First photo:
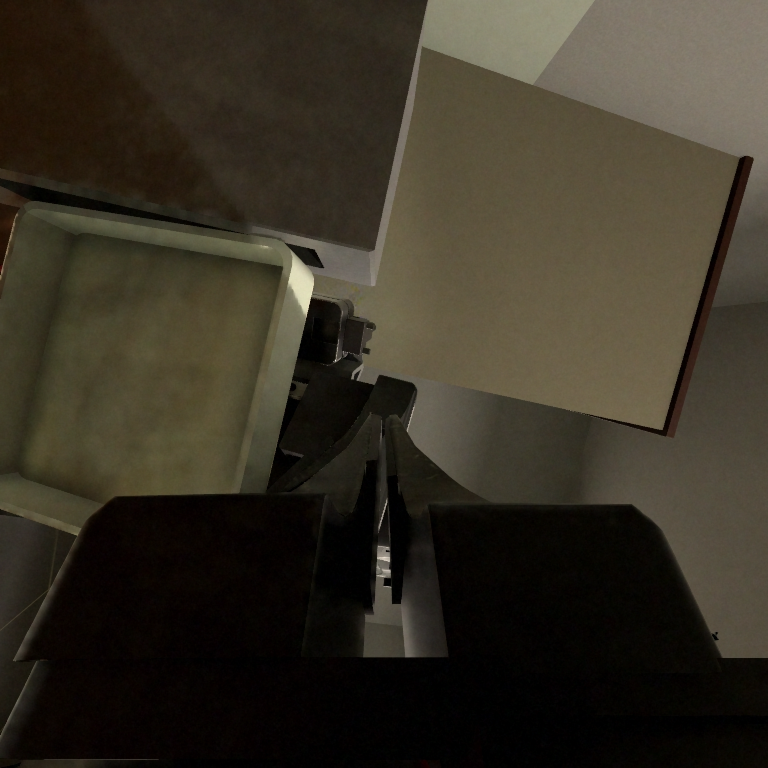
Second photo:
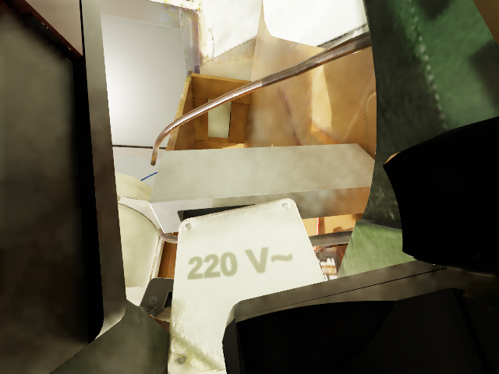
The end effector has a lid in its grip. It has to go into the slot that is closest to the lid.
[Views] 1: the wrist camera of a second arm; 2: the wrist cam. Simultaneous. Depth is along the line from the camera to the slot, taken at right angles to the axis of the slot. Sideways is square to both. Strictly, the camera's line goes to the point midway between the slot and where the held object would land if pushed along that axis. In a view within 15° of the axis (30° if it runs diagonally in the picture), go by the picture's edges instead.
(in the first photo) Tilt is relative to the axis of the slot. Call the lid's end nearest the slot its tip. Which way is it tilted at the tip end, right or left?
right
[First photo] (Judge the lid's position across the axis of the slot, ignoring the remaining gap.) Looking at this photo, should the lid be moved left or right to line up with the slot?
It should be moved left.
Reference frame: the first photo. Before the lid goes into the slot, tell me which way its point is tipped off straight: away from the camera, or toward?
Away
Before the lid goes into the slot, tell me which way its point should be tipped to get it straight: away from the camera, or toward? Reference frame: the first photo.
Toward
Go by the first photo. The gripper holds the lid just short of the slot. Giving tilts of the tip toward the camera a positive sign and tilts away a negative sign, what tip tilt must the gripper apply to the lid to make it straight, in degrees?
+3°
